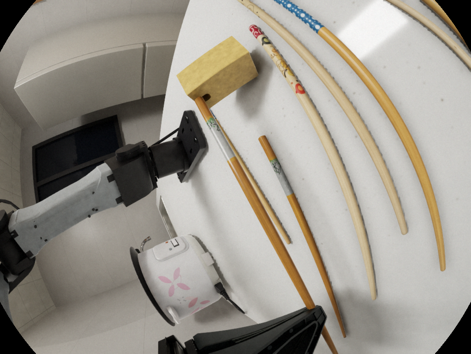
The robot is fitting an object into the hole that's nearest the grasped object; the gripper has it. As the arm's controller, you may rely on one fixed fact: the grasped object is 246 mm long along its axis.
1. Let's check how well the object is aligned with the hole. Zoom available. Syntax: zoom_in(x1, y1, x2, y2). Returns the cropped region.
zoom_in(160, 60, 260, 160)
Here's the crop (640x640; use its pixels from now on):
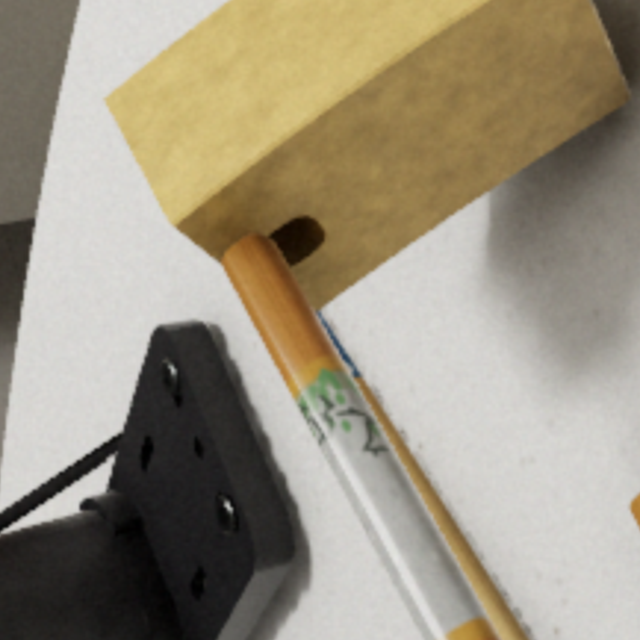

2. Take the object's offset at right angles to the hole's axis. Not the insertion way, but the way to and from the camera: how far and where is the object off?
5.5 mm too close to the camera

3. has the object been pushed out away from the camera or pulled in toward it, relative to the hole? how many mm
pulled in toward the camera, 5.5 mm
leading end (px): (247, 252)
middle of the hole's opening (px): (293, 242)
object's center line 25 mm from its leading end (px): (332, 404)
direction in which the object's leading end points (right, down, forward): [-0.46, -0.86, 0.22]
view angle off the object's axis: 50 degrees
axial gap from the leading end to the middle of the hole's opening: 2.2 mm
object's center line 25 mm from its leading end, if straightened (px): (333, 402)
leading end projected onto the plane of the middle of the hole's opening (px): (240, 240)
